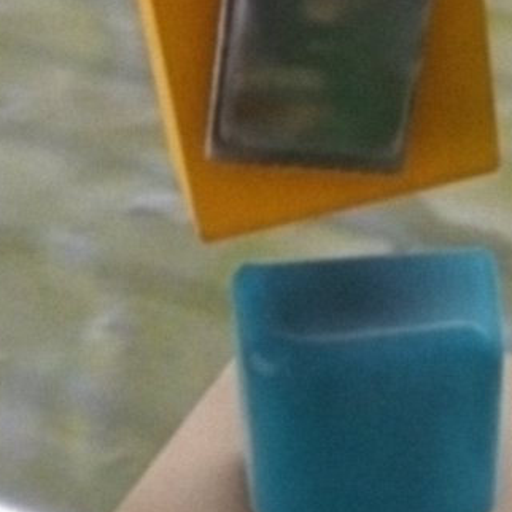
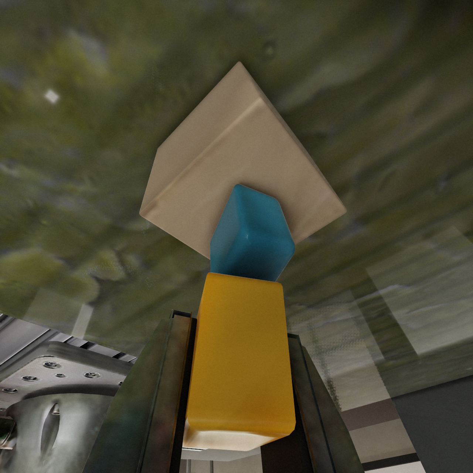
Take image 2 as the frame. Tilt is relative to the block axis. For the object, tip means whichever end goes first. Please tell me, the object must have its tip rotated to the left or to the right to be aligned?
To the left.

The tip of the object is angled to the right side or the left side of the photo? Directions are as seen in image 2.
It is angled to the right side.

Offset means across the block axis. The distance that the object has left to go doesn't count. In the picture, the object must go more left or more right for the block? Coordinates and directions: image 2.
More right

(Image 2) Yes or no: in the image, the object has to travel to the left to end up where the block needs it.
No

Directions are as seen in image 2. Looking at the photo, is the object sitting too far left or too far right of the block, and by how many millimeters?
Too far left, 8.4 mm

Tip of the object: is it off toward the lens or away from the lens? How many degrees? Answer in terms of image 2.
Toward the lens, 3°

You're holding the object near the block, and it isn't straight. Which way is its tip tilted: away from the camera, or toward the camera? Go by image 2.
toward
